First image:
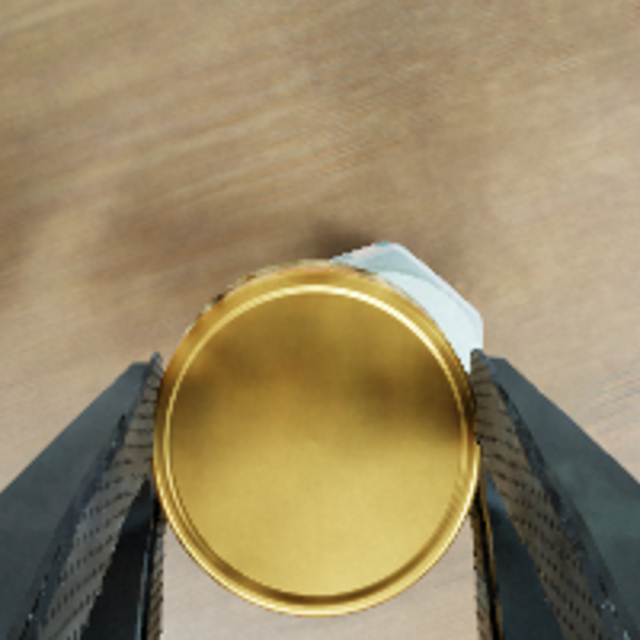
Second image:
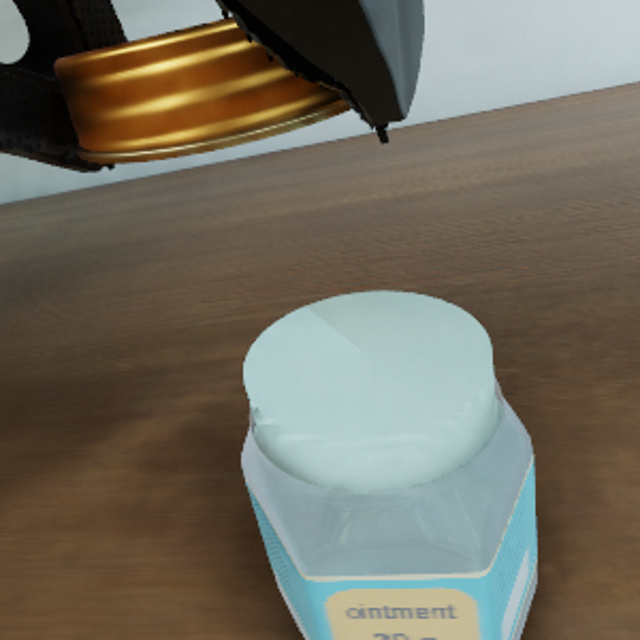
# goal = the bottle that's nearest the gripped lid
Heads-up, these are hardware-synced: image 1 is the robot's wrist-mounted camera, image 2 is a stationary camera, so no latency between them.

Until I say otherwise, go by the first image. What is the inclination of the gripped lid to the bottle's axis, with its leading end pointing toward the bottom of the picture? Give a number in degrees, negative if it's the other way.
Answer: 0

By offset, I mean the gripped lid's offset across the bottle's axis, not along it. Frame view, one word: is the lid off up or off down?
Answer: up

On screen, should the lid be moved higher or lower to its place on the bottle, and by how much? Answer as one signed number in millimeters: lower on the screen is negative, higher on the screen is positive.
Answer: -1.1 mm

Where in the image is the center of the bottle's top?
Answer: (387, 371)

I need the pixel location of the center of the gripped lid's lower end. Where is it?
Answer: (314, 415)

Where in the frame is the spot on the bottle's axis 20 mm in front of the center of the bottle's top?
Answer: (399, 397)

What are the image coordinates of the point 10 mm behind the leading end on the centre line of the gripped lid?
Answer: (315, 437)

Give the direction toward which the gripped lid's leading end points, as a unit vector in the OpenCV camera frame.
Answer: [0.01, 0.12, 0.99]

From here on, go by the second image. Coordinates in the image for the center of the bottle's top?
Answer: (360, 350)

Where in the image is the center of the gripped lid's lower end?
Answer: (229, 115)

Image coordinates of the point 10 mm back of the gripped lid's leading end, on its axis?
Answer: (211, 36)

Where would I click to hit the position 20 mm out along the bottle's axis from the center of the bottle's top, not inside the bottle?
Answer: (337, 219)

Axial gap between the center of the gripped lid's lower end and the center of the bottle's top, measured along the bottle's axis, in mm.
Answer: 34.9 mm

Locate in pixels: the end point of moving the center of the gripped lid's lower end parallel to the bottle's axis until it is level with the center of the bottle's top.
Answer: (282, 339)

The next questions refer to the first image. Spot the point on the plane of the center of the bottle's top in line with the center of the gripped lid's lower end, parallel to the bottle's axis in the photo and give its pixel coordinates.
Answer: (315, 364)

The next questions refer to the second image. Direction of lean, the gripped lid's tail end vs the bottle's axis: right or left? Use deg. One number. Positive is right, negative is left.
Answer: 1

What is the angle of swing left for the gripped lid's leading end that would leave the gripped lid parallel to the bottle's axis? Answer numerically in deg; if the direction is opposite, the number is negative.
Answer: -1
